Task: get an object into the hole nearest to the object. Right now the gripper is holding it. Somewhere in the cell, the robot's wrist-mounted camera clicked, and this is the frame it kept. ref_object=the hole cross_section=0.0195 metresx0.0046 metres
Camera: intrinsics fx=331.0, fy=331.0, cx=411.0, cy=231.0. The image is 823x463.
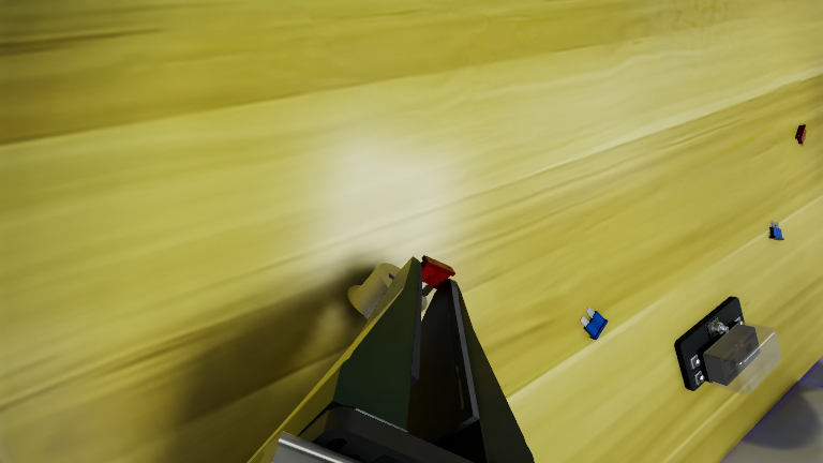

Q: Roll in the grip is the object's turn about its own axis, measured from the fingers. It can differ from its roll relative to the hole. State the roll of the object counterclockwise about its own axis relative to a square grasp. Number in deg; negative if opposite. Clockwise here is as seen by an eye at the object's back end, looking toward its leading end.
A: 21

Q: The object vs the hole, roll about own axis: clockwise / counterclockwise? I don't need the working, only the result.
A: Counterclockwise

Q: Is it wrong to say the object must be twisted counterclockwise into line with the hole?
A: Yes

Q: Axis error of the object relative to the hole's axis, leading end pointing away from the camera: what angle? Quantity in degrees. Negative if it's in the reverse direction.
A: 3

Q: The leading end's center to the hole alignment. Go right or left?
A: Left

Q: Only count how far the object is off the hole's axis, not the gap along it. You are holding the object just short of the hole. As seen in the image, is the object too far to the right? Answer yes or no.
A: Yes

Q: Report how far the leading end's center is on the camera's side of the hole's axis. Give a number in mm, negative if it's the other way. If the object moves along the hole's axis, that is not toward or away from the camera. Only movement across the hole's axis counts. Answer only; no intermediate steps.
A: 12.8

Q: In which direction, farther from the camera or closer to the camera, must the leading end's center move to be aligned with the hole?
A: Farther

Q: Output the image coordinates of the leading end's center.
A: [415, 293]

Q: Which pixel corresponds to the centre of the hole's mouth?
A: [403, 284]

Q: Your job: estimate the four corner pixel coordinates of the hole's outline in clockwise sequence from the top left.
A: [388, 272], [417, 291], [418, 296], [389, 277]

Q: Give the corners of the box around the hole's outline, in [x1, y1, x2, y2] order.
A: [388, 272, 418, 296]

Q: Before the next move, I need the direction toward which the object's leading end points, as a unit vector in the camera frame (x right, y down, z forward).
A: [-0.60, 0.75, 0.29]
